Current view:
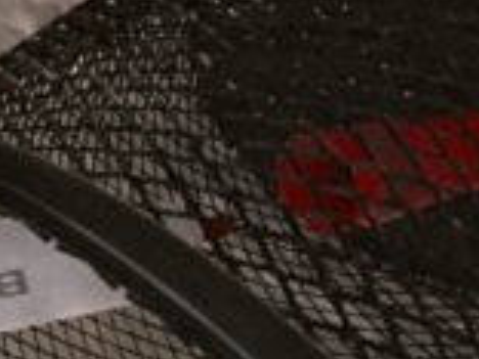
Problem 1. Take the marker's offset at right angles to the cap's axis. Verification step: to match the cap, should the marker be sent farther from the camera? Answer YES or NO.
YES

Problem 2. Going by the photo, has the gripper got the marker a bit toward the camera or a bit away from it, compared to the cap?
A bit toward the camera, 4.4 mm.

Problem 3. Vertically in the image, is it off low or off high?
Low

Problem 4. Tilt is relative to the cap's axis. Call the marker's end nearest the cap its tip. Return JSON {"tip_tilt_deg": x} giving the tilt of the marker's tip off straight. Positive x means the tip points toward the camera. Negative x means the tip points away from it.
{"tip_tilt_deg": 8}

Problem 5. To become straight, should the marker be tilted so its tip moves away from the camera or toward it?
It should be tilted so its tip moves away from the camera.

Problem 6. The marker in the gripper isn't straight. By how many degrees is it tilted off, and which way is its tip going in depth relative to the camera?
8°, tip toward the camera
